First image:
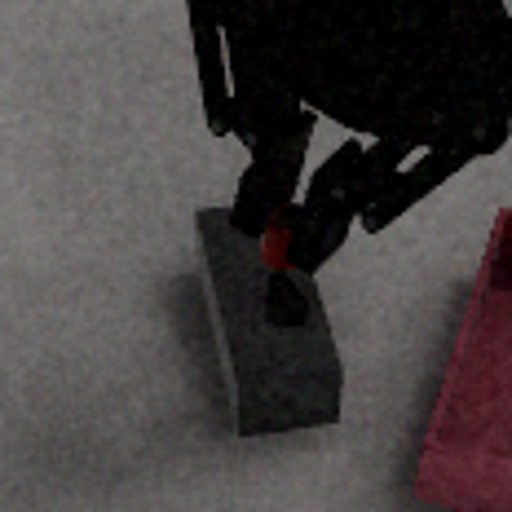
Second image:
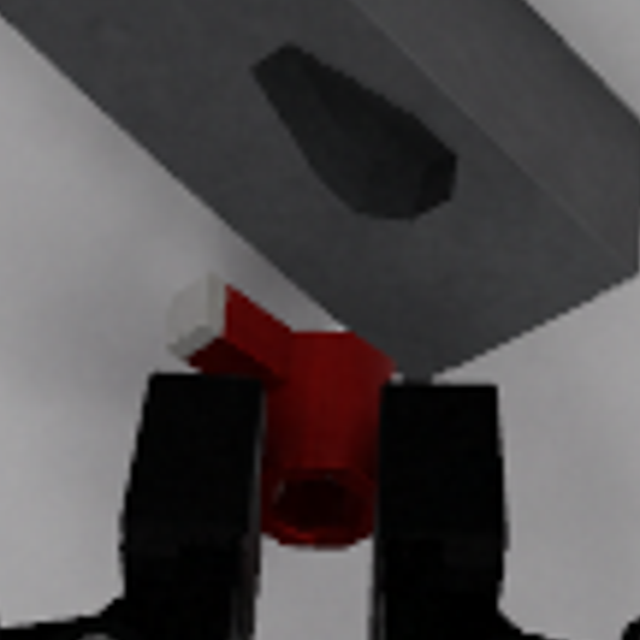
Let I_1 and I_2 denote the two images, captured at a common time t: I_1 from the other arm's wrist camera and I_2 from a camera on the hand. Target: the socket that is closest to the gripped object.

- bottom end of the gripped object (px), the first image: (278, 240)
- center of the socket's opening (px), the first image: (284, 298)
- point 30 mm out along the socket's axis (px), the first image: (286, 221)
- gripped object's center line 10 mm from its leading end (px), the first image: (284, 215)
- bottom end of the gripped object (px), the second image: (283, 348)
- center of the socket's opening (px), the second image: (351, 134)
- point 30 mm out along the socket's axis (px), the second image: (275, 361)
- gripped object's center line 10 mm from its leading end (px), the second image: (275, 439)
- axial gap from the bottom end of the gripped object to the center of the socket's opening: 2.55 cm
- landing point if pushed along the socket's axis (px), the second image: (346, 159)
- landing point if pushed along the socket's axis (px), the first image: (276, 304)
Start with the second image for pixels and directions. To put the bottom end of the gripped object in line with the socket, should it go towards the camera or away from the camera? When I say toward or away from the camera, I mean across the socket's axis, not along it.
towards
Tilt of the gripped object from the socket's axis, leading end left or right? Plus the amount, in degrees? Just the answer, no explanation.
10 deg left
